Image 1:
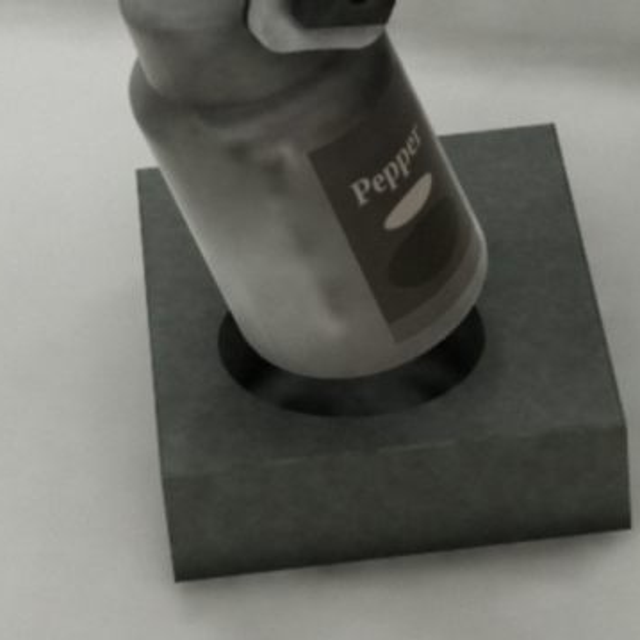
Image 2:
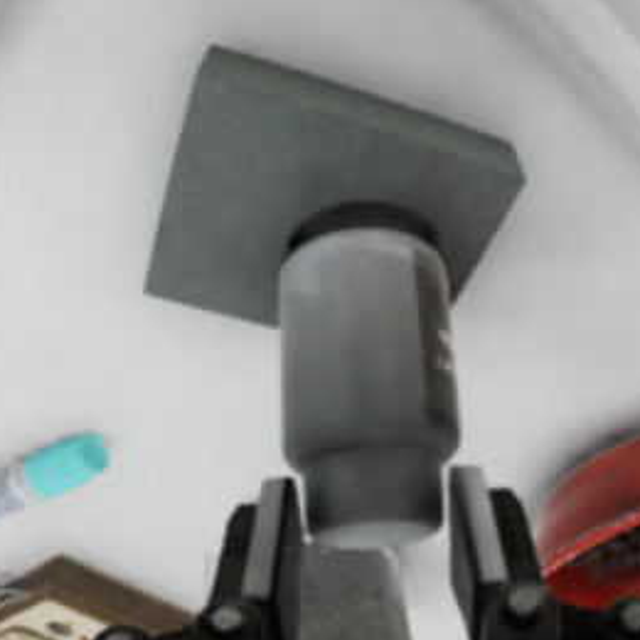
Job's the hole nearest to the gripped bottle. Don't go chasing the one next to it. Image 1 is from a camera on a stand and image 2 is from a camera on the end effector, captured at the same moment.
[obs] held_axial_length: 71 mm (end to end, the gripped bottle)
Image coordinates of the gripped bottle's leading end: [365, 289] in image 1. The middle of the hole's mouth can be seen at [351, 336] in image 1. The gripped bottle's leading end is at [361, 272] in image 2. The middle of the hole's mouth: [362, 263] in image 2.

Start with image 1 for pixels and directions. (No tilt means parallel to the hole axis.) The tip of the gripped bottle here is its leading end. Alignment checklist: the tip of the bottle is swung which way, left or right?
right
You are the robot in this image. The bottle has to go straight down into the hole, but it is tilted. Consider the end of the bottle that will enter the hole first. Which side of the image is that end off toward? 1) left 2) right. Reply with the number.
2
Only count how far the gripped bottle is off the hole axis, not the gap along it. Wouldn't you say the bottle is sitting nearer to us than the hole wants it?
No
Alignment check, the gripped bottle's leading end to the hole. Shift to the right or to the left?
Left
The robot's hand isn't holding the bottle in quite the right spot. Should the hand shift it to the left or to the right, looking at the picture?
It should shift it to the left.
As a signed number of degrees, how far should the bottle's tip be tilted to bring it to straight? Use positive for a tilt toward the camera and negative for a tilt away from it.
+7°
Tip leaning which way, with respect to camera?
Away from the camera.
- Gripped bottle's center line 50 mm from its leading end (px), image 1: [263, 62]
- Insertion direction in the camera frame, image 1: [0.05, 0.80, 0.59]
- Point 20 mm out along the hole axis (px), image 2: [364, 311]
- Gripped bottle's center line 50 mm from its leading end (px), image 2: [371, 447]
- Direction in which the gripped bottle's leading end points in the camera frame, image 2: [-0.06, -0.83, 0.56]
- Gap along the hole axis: 8 mm
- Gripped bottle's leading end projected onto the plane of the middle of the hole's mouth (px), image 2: [361, 254]
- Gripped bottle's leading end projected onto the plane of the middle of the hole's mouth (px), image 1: [368, 329]
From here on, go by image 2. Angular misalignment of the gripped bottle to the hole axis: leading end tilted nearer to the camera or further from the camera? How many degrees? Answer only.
Nearer, 16°
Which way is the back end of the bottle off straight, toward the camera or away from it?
Away from the camera, by 16°.
